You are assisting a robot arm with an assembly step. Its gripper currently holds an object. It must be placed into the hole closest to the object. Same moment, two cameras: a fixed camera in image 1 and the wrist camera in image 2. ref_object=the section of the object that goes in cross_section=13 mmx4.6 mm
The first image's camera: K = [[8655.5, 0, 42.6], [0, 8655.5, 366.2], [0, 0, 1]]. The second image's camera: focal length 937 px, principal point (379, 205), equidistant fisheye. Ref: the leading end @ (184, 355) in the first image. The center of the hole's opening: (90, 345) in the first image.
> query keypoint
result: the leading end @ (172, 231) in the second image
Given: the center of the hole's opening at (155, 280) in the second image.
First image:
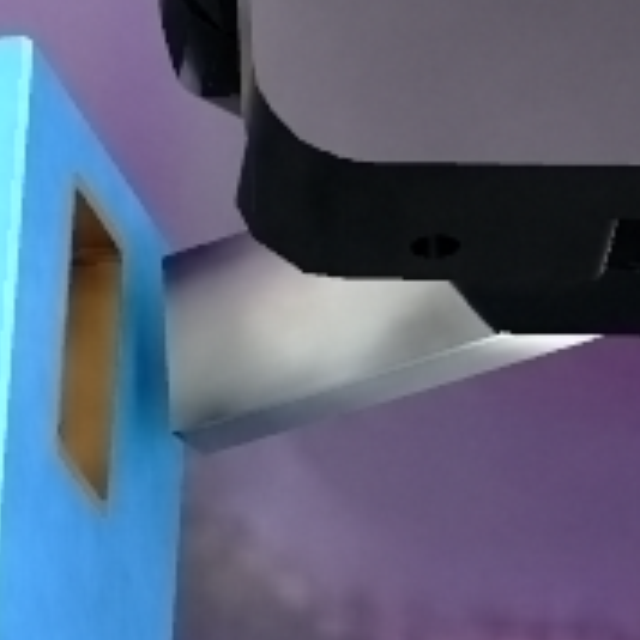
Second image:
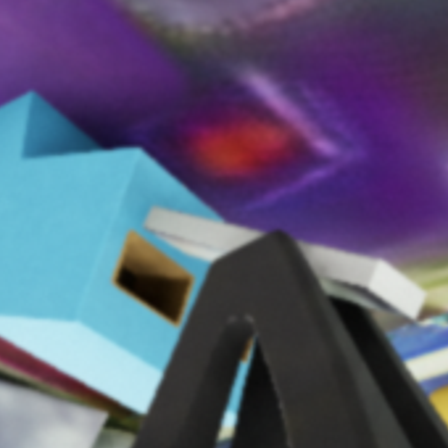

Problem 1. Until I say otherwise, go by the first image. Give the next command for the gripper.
Swing the object's rear end 10.4° down in the image and 10.1° farther from the camera, pivoting on its leading end. Twist it 3.6° clockwise, as seen from its rear end. Shift the object 9.1 mm closer to the camera. Then slide it straight in.
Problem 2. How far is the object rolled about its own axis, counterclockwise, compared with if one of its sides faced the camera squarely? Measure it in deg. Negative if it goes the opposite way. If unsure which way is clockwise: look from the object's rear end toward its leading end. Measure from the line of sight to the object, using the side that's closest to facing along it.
-28.7
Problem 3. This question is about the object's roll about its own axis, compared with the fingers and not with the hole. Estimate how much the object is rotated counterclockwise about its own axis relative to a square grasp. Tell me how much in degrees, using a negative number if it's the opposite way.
1.6
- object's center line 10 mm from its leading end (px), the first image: (316, 315)
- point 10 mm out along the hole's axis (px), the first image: (239, 331)
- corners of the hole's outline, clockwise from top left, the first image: (75, 182), (122, 253), (106, 507), (58, 439)
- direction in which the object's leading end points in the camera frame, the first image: [-0.85, 0.26, 0.46]
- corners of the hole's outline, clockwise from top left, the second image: (132, 233), (191, 277), (176, 324), (114, 282)
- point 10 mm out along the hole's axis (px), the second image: (194, 281)
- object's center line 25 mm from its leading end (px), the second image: (261, 255)
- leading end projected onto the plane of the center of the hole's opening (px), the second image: (158, 231)
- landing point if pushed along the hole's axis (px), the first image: (134, 360)
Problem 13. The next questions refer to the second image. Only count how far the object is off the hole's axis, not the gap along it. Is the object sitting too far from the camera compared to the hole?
Yes
